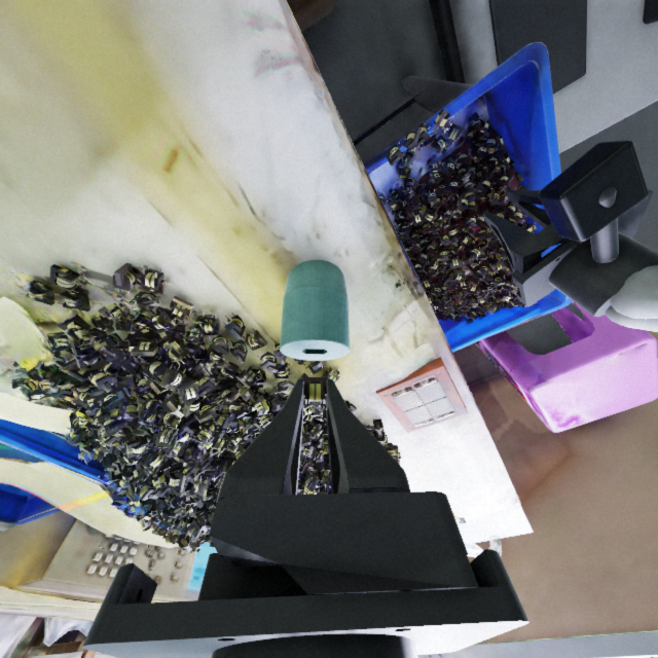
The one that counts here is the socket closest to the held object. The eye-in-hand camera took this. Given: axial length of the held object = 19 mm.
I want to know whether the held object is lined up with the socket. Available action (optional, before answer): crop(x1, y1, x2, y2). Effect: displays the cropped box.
crop(260, 320, 370, 430)
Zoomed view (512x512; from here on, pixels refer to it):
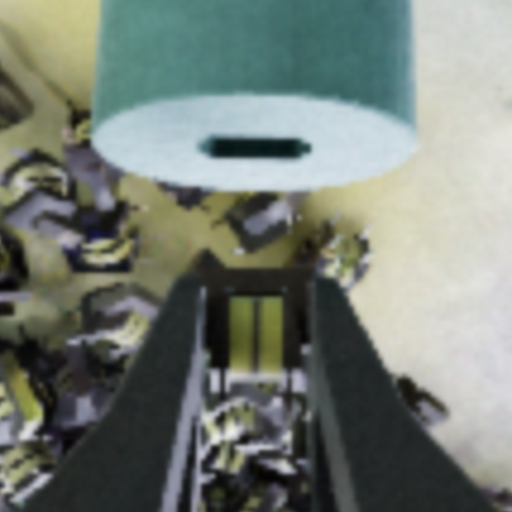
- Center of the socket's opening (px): [254, 148]
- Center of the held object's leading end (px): [257, 272]
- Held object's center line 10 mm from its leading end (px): [256, 346]
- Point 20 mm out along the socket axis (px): [250, 293]
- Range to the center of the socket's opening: 17.4 cm
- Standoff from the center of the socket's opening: 18 mm
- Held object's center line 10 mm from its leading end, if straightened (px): [255, 349]
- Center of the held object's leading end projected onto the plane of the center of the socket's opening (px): [259, 144]
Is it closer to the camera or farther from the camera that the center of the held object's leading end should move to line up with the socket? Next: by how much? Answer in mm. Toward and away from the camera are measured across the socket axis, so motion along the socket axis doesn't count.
Hard to tell from this view: somewhere between 2 mm closer and 8 mm farther. A closer look or another angle would help.
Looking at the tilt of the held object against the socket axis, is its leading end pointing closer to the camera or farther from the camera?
Farther
